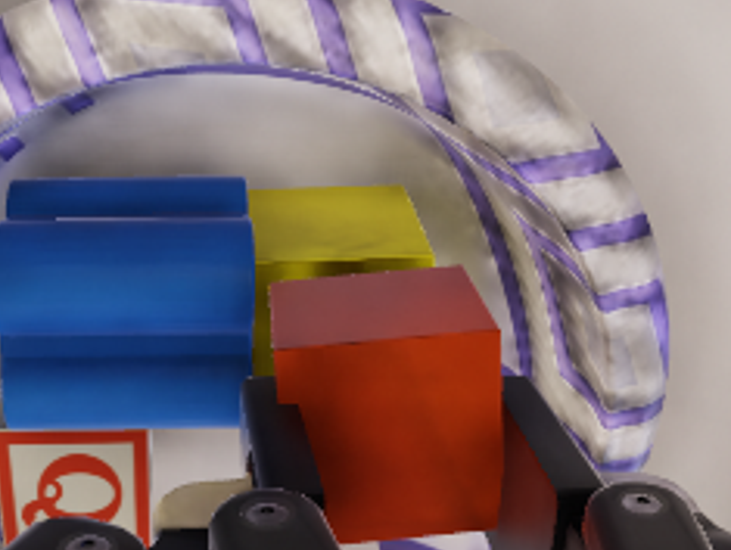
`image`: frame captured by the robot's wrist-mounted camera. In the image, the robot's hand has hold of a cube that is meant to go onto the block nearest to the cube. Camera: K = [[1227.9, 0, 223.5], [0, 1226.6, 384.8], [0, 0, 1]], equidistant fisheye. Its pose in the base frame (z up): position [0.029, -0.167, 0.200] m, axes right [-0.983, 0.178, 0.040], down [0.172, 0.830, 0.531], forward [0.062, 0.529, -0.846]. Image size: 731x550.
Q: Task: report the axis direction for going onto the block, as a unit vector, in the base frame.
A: [0.00, 0.00, -1.00]
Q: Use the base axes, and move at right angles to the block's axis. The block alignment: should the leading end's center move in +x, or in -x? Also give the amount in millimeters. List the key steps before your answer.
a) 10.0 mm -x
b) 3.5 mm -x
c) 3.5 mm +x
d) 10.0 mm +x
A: Move right ≈ -3.7 mm, along [-1.00, -0.09, 0.00]
Move away from the camera ≈ 1.7 mm, along [-0.09, 1.00, 0.00]
x: -3.7 × -1.0 + 1.7 × -0.09 = 3.5 mm
Answer: c
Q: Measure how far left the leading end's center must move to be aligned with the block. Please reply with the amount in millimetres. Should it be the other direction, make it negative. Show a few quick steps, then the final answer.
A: Leading end at (372, 363), block at (342, 340)
Gap along the axis ≈ 11.6 mm
Pushed straight on, it lands at (362, 326)
Its miss has a component of 23.4 px right
Scale that way ≈ 6.29 px/mm
Offset = 23.4 / 6.29 = 3.7 mm
Answer: 3.7
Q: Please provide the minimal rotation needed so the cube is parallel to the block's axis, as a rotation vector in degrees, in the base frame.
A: [-10, -1, 0]
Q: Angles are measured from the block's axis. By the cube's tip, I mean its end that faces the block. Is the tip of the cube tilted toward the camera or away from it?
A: away
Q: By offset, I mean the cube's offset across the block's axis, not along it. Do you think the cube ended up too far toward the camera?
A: Yes
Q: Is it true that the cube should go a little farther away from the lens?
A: Yes
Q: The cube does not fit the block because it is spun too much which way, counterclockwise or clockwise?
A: counterclockwise
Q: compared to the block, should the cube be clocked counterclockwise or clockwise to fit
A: clockwise
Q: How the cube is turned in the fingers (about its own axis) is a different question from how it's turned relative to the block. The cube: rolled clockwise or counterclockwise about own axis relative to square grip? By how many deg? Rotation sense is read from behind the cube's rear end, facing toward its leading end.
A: 7° counterclockwise
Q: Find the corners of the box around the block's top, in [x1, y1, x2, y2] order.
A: [249, 255, 436, 421]
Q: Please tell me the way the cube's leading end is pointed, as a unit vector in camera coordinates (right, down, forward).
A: [0.02, -0.38, 0.93]
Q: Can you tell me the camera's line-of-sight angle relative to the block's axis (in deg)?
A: 31
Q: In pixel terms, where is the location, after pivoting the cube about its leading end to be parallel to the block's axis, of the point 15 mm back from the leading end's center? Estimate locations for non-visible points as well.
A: (388, 419)
